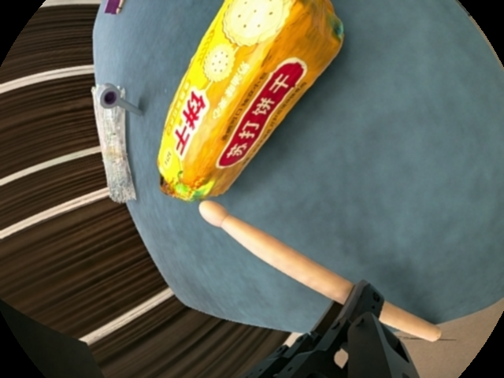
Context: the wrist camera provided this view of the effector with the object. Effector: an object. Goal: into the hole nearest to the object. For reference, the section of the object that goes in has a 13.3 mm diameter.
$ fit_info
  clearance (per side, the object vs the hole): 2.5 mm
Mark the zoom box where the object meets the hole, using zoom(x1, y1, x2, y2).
zoom(60, 30, 310, 280)
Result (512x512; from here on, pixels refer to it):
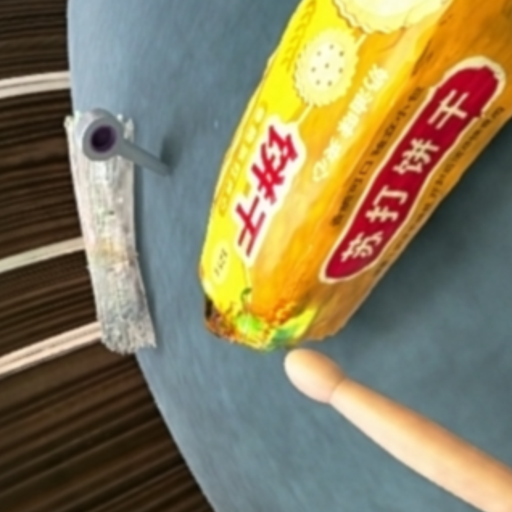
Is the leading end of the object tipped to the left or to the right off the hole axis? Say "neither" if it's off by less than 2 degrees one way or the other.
left
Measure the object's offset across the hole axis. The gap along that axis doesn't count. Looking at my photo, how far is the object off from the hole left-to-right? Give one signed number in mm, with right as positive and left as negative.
-3 mm
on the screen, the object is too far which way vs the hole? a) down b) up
a
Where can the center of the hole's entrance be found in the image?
(103, 139)
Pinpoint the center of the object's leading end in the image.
(288, 356)
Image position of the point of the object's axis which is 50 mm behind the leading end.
(423, 445)
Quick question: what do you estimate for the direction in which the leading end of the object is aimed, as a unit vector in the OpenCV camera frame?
[-0.84, -0.51, 0.18]
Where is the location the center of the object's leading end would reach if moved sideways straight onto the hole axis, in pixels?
(291, 342)
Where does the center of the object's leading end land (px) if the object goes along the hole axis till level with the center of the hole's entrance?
(102, 147)
